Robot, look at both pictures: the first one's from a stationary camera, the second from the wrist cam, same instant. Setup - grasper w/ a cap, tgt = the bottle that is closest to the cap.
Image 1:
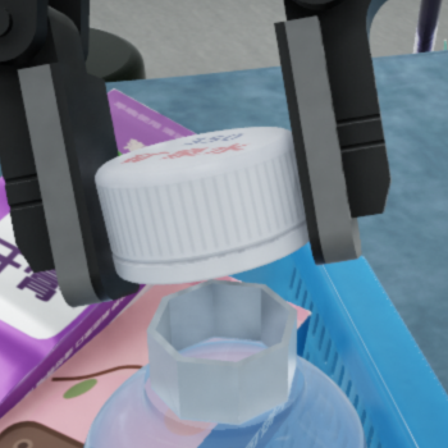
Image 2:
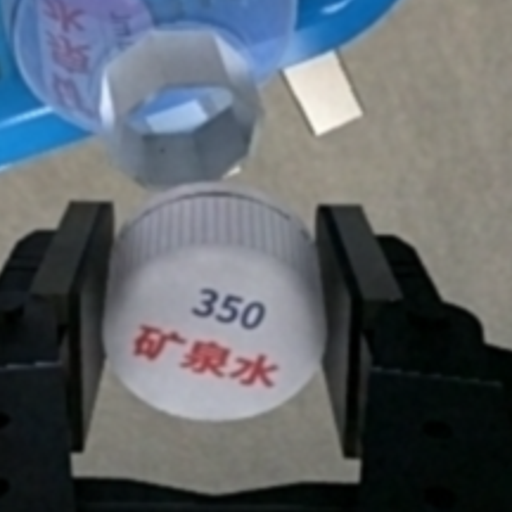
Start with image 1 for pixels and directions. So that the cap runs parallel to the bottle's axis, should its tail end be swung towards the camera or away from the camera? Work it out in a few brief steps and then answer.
If it were straight, the cap would be seen about 58° from end-on
It's seen about 75° from end-on
Its tail end leans 75 - 58 = 17° away from the camera, so its leading end points towards the camera
So: towards

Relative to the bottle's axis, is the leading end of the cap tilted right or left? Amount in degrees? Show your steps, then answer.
Leading end at (217, 248)
10 mm back along its center line: (204, 190)
If it were straight, that would be at (216, 195)
The difference has a component of 11.6 px left
At about 6.32 px/mm, that's 11.6 / 6.32 = 1.8 mm
Its tail end leans asin(1.8 / 10) = 10° that way, so its leading end points right
So: right, 10°

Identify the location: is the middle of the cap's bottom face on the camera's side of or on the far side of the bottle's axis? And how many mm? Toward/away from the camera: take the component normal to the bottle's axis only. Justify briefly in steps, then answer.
Image 1: leading end at (217, 248), bottle at (224, 320)
Image 2: leading end at (214, 267), bottle at (188, 138)
Let g be the gap along the axis, d the offset away from image 1's camera, and s the offset to the right in image 1
s ≈ -0.9 mm
In image 1 it looks 11.7 mm out along the axis: 0.81 g + 0.59 d = 11.7
In image 2 it looks 20.8 mm out along the axis: 0.73 g - 0.68 d + 0.06 s = 20.8
Solving: g = 20.6 mm, d = -8.5 mm
So: camera's side, 8.5 mm

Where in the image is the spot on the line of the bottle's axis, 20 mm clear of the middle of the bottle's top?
(222, 226)

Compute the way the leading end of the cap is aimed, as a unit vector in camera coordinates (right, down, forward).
[0.16, 0.95, 0.27]

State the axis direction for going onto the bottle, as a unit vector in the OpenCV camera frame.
[-0.06, 0.86, 0.51]

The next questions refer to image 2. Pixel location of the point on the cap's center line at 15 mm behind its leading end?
(214, 333)

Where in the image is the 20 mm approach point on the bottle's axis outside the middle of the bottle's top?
(214, 230)

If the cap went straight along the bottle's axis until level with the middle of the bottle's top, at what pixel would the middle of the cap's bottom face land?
(188, 172)

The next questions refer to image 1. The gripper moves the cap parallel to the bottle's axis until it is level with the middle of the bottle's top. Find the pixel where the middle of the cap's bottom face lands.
(219, 348)

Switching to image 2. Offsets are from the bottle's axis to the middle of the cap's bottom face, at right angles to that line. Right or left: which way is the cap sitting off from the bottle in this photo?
left

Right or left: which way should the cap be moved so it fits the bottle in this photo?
right
